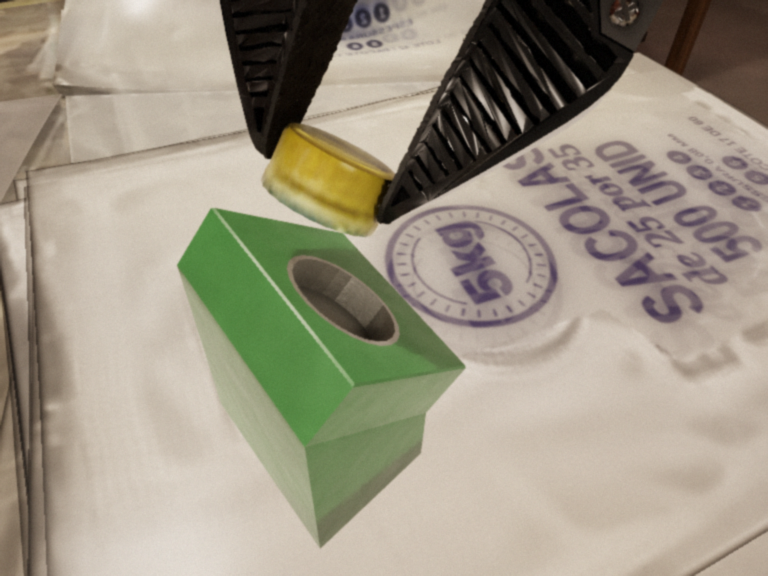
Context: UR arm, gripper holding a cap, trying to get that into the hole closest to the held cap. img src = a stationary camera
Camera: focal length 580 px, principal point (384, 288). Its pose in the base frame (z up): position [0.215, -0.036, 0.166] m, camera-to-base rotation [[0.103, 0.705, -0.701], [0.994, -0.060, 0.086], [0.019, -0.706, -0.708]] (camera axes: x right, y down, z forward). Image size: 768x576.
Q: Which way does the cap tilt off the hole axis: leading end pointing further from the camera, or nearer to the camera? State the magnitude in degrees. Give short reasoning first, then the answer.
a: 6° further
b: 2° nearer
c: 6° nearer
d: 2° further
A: If it were straight, the cap would be seen about 73° from end-on
It's seen about 75° from end-on
Its rear end leans 75 - 73 = 2° further from the camera, so its leading end points nearer to the camera
Answer: b

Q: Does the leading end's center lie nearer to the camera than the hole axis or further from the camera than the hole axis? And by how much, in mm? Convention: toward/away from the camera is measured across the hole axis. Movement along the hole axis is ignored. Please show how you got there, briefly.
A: Leading end at (319, 205), hole at (345, 298)
Gap along the axis ≈ 14.6 mm
Pushed straight in, it lands at (286, 254)
Its miss has a component of 2.3 px further from the camera
Scale that way ≈ 1.65 px/mm
Offset = 2.3 / 1.65 = 1.4 mm
Answer: 1.4 mm further

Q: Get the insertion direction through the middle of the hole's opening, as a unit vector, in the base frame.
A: [0.23, -0.59, -0.78]

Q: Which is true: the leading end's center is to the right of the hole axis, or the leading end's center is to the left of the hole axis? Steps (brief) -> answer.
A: Leading end at (319, 205), hole at (345, 298)
Gap along the axis ≈ 14.6 mm
Pushed straight in, it lands at (286, 254)
Its miss has a component of 73.6 px to the left
Scale that way ≈ 4.25 px/mm
Offset = 73.6 / 4.25 = 17.3 mm
Answer: left

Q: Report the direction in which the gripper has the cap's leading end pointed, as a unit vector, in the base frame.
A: [0.31, -0.47, -0.83]

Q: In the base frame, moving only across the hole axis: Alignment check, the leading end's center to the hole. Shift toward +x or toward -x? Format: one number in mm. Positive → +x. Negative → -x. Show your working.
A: Move to the right ≈ 17.3 mm, along [0.41, 0.78, -0.47]
Move further from the camera ≈ -1.4 mm, along [-0.88, 0.22, -0.42]
x: 17.3 × 0.41 + -1.4 × -0.88 = 8.3 mm
Answer: +8.3

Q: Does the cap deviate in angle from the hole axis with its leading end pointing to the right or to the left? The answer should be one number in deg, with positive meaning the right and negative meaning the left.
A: +8

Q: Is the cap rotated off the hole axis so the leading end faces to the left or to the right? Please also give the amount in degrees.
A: 8° right

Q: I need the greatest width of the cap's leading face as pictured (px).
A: 126

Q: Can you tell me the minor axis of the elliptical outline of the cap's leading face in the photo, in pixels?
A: 32

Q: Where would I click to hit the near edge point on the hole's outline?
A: (333, 322)

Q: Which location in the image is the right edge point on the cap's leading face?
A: (374, 234)

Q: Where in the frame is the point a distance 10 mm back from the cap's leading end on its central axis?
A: (338, 165)

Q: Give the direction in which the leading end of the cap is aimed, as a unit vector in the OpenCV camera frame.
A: [-0.45, 0.83, 0.33]

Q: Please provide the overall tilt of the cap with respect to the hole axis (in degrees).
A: 9
